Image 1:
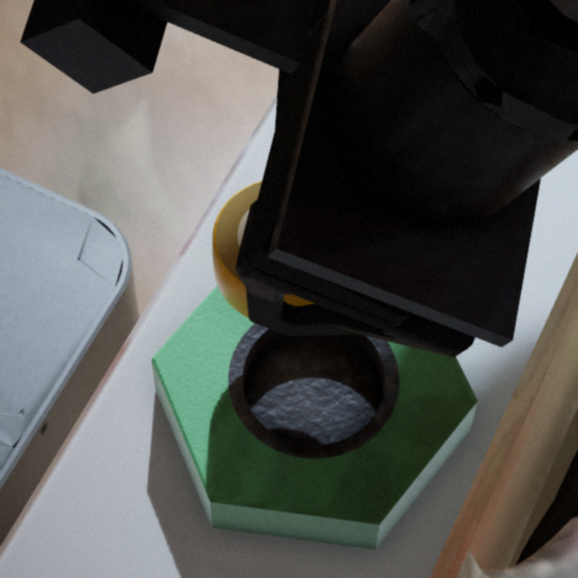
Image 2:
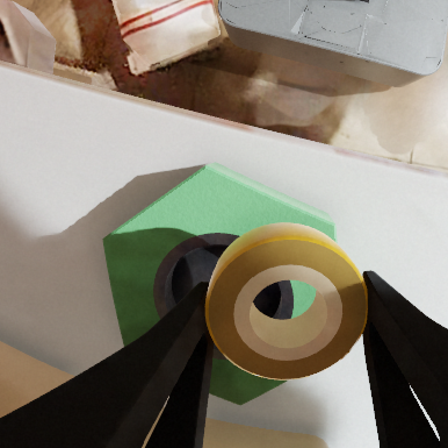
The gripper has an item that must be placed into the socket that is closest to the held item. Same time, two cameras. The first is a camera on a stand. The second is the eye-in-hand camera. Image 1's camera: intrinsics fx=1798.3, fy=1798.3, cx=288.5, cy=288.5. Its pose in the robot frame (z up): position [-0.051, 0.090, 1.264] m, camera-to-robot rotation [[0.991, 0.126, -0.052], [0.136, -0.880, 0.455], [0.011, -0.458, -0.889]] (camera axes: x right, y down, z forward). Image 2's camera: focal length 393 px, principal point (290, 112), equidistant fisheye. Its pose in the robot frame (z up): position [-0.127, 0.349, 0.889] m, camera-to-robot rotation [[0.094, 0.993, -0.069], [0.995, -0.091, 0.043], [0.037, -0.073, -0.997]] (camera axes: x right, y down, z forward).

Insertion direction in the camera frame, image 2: [-0.04, 0.07, 1.00]
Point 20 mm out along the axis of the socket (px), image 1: (315, 351)
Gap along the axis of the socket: 26.7 mm
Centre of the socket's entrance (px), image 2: (222, 300)
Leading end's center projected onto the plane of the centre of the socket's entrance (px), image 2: (281, 264)
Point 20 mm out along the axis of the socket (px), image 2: (214, 323)
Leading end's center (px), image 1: (283, 267)
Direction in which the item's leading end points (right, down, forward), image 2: [-0.09, 0.08, 0.99]

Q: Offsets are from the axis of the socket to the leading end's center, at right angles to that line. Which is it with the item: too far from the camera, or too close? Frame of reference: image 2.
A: Too close to the camera, 18.8 mm.
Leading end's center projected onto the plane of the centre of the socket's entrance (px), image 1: (283, 306)
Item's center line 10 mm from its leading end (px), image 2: (286, 302)
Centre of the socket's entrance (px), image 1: (313, 378)

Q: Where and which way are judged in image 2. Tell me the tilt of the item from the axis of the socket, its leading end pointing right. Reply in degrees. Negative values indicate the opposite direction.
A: -3

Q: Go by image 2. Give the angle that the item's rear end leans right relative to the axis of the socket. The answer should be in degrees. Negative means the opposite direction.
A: +3
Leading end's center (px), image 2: (283, 290)

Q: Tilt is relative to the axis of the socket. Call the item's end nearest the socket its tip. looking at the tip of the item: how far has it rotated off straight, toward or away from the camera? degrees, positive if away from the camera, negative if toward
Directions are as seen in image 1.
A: -3°
